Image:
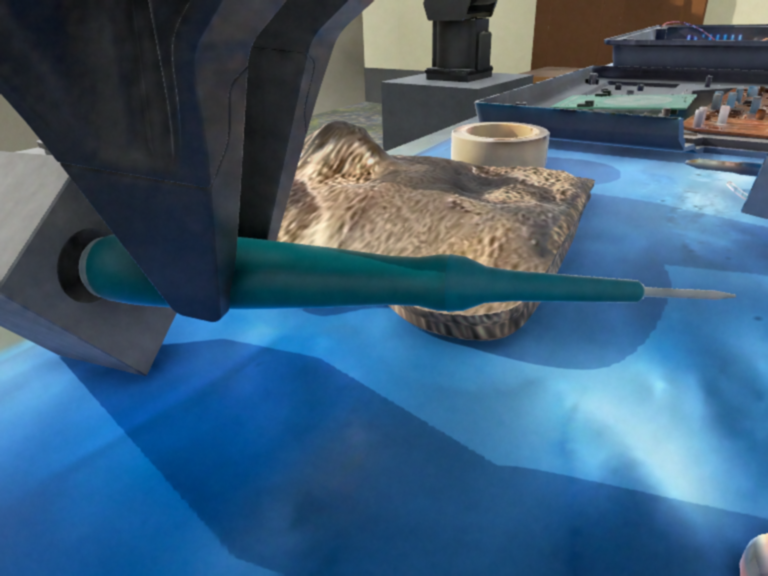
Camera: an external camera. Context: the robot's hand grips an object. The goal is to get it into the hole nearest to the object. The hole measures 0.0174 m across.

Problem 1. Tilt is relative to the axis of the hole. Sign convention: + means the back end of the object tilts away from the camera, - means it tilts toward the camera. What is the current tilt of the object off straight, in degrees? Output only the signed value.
+4
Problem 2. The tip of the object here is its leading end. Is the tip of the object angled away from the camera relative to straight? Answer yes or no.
no
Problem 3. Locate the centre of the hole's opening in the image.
(91, 265)
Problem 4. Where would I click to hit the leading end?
(96, 266)
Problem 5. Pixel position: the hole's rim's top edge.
(98, 228)
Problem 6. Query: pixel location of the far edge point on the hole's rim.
(120, 270)
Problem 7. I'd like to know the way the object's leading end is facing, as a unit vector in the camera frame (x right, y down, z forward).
[-0.97, -0.05, 0.25]
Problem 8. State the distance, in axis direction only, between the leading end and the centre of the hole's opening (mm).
2 mm
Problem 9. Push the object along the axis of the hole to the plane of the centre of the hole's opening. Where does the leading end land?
(90, 265)
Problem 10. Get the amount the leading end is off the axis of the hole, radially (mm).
0 mm
